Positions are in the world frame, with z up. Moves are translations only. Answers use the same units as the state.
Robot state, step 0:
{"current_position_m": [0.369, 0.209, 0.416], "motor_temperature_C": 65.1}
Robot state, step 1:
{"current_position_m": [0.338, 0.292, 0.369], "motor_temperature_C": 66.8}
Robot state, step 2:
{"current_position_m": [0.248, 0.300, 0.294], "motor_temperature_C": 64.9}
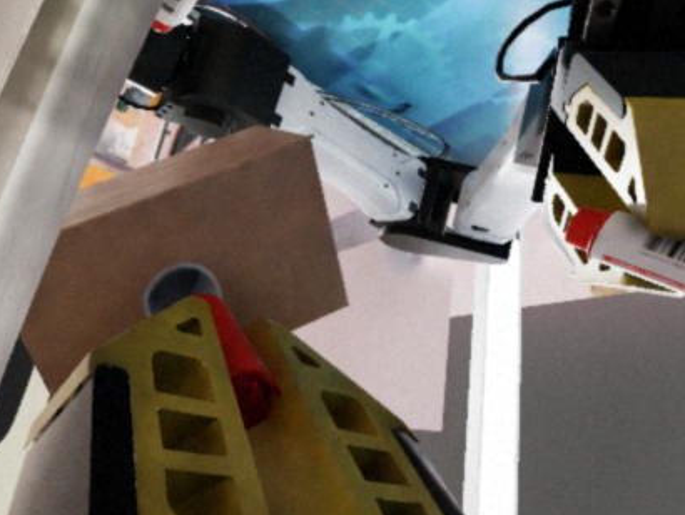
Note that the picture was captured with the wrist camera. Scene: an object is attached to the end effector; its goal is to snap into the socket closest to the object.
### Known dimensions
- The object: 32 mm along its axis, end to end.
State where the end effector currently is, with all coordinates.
[0.248, 0.300, 0.294]
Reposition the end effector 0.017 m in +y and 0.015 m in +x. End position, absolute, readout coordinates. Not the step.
[0.263, 0.317, 0.294]
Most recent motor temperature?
64.9 C
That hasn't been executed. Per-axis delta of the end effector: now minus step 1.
[-0.090, 0.008, -0.075]
